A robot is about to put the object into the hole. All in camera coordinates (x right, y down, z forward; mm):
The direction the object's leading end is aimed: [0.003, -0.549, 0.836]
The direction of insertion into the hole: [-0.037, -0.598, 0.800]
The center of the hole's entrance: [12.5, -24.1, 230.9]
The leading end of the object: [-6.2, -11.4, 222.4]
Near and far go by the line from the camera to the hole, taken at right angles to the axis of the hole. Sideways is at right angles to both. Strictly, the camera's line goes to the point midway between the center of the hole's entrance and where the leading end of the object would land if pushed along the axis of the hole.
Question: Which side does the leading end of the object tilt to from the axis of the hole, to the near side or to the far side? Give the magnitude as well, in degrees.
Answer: 4° to the far side
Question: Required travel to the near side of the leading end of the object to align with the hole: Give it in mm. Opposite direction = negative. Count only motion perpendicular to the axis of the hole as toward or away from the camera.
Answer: 3.4
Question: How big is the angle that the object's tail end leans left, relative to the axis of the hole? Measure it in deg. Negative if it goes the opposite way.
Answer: 2
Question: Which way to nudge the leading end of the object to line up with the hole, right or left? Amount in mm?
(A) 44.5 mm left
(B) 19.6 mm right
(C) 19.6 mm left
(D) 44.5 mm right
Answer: B
